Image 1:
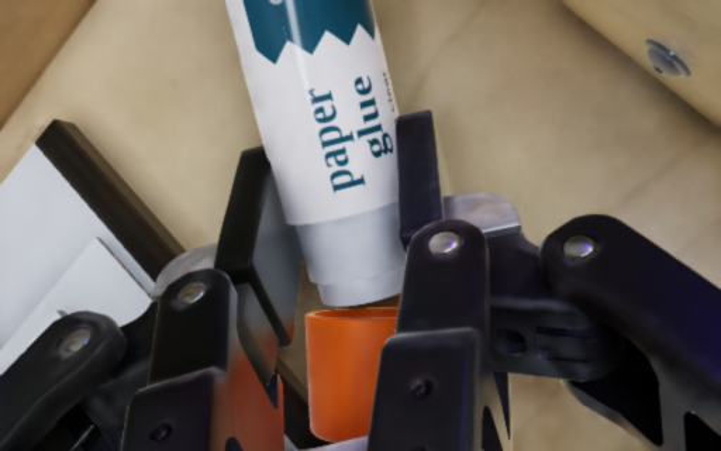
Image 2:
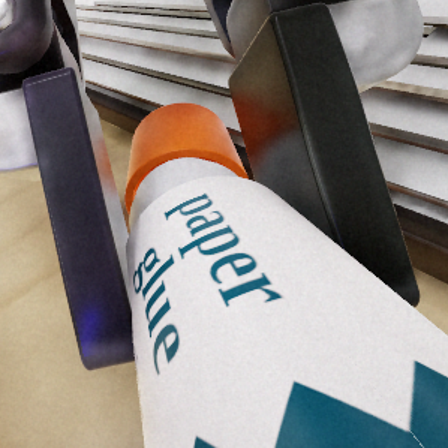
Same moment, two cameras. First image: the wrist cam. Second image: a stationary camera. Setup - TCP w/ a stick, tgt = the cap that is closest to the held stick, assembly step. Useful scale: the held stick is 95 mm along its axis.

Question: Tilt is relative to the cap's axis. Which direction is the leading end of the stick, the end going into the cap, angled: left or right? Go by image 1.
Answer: right

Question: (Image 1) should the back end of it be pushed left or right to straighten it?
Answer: right

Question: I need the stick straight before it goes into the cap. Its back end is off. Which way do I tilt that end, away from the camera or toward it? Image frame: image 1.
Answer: Away from the camera.

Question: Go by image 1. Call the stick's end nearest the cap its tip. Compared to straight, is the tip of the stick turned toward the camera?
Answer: No

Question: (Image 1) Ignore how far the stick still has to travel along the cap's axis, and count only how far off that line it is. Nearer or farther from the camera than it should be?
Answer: nearer

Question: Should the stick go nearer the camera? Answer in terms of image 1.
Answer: No
